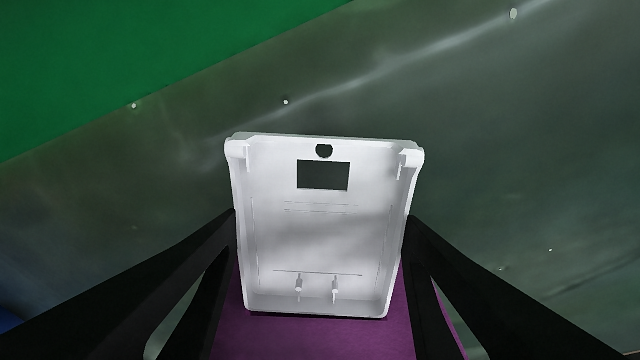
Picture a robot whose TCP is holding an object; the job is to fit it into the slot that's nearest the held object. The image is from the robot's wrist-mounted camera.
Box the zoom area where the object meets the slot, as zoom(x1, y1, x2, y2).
zoom(140, 20, 480, 360)
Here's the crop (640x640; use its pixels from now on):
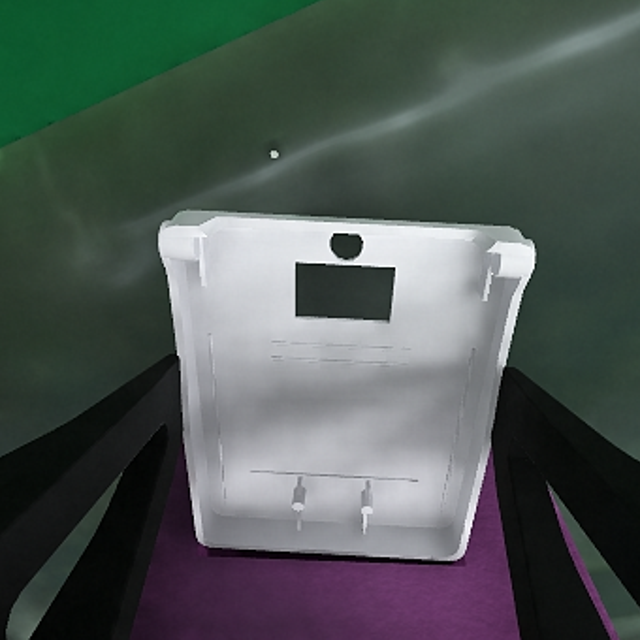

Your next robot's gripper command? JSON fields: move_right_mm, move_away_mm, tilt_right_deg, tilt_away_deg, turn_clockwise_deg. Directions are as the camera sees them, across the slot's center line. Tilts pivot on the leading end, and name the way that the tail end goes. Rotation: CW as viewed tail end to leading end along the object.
{"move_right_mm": 0.4, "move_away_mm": -0.8, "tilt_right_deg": 0, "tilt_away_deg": 4, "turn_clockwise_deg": -1}

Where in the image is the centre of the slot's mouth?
[331, 544]

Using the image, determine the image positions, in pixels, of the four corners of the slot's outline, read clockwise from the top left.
[205, 523], [458, 533], [466, 566], [195, 556]

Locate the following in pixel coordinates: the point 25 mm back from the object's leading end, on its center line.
[334, 470]

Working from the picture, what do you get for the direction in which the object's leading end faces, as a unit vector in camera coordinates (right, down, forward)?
[-0.04, 0.87, 0.49]

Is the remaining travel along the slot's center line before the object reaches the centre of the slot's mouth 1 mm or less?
yes

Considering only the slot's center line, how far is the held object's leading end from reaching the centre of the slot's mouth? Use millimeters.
0.9 mm

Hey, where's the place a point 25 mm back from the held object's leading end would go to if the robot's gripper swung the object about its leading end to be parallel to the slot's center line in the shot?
[335, 465]
